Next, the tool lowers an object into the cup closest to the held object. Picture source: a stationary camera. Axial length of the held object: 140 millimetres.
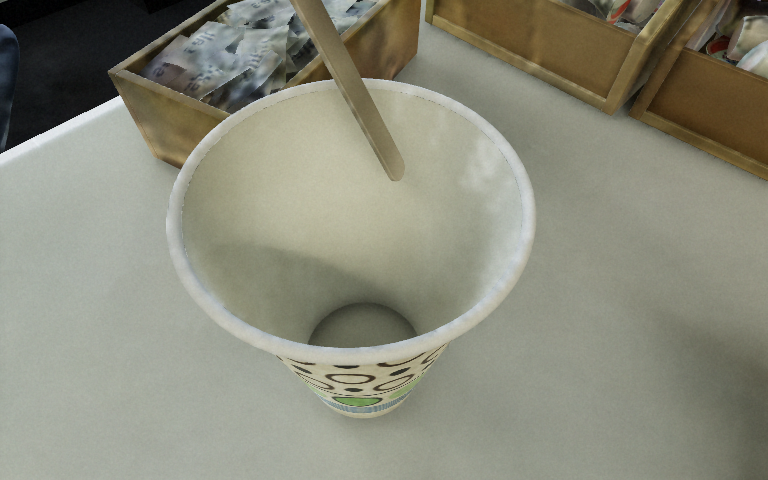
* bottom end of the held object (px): (400, 177)
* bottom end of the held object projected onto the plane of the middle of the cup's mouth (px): (400, 185)
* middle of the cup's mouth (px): (353, 185)

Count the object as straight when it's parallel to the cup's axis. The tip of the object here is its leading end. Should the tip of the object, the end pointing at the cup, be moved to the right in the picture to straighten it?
No

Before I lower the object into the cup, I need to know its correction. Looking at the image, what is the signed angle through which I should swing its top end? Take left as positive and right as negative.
-25°
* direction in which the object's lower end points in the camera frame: [0.41, 0.64, 0.65]

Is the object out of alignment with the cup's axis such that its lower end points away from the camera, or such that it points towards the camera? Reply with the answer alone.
towards

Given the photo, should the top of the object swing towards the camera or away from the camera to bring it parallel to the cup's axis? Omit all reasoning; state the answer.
towards

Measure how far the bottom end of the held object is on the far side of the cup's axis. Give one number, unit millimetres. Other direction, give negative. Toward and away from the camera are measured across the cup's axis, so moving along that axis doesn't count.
+0.2
